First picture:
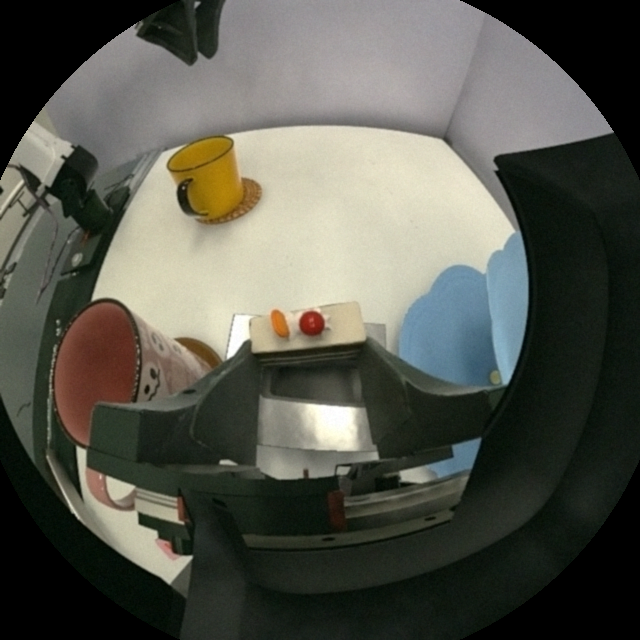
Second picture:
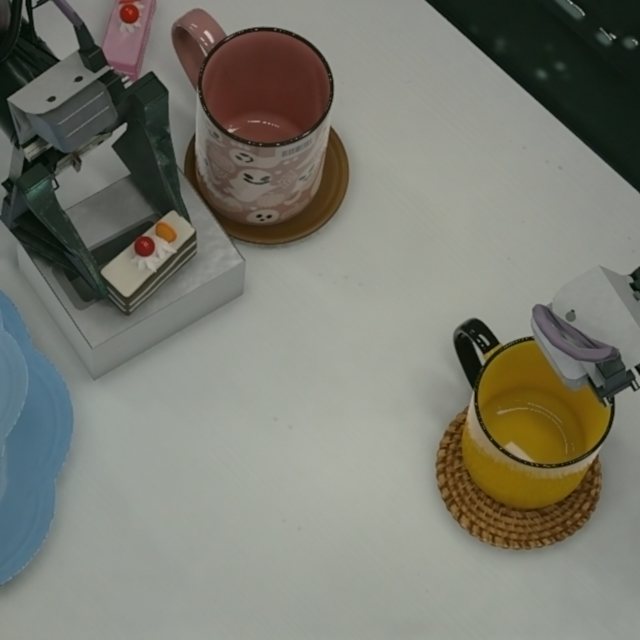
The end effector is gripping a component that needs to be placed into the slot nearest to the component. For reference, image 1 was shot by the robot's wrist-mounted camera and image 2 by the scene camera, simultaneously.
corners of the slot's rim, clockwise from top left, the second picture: (59, 267), (149, 216), (175, 252), (84, 304)
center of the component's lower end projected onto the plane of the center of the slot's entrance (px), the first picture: (306, 349)
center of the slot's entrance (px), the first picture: (320, 380)
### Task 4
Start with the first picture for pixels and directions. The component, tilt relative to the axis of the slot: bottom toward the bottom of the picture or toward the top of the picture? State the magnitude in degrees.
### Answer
down, 1 degree
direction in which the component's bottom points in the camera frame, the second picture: [-0.06, 0.37, 0.93]
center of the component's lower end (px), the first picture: (306, 346)
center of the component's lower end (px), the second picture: (149, 273)
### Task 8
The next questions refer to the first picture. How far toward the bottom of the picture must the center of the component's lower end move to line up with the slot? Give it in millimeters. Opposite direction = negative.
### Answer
22.1
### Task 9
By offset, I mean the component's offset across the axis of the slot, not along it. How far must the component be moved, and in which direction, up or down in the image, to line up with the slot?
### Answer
22.1 mm down
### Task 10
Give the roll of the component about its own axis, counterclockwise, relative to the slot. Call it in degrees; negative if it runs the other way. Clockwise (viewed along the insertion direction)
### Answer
12
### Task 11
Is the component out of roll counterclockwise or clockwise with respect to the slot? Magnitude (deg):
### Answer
counterclockwise, 12 degrees
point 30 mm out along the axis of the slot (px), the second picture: (116, 240)
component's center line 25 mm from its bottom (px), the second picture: (149, 257)
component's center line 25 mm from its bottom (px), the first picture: (306, 333)
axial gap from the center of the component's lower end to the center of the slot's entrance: 6.1 mm
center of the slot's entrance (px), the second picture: (117, 260)
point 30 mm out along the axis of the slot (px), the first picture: (322, 372)
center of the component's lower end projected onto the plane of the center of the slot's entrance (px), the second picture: (149, 277)
